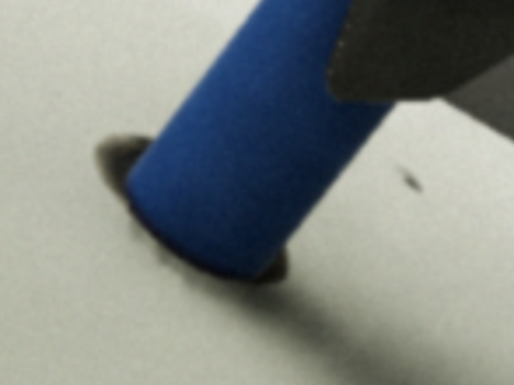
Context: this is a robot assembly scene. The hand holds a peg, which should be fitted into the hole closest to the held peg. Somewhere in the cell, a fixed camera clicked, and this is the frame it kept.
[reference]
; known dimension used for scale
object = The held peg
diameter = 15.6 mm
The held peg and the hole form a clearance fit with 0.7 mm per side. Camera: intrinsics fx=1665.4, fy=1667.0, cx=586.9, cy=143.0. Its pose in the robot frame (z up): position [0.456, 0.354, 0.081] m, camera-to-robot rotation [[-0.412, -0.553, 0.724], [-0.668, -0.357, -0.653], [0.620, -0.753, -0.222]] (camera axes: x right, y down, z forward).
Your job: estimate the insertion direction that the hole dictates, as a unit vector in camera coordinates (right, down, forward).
[-0.62, 0.75, 0.22]

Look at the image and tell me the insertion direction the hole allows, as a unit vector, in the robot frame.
[0.00, 0.00, -1.00]

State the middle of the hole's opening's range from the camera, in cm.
16.9 cm

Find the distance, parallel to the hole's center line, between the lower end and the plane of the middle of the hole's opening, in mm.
0.8 mm

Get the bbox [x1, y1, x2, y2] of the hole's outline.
[121, 150, 270, 266]

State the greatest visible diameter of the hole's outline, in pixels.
176 px

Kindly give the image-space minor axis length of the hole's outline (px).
68 px

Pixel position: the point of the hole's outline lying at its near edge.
(175, 236)

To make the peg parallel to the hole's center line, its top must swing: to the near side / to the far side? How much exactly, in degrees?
0 degrees

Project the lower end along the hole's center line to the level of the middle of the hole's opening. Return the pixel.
(187, 234)

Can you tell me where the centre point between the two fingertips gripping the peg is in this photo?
(339, 33)

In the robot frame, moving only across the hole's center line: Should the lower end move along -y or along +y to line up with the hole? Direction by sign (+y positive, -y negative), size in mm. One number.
-3.0

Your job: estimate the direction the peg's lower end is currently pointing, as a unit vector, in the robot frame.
[0.00, 0.00, -1.00]

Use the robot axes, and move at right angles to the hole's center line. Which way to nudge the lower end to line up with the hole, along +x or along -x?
+x

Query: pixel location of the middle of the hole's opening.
(197, 207)

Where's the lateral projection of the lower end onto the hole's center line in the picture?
(202, 201)

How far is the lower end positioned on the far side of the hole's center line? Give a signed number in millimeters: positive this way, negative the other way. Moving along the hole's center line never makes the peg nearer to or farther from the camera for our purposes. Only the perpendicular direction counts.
-6.7

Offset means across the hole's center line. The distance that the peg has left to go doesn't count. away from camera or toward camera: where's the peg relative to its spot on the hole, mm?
toward camera, 6.7 mm

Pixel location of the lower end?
(192, 228)
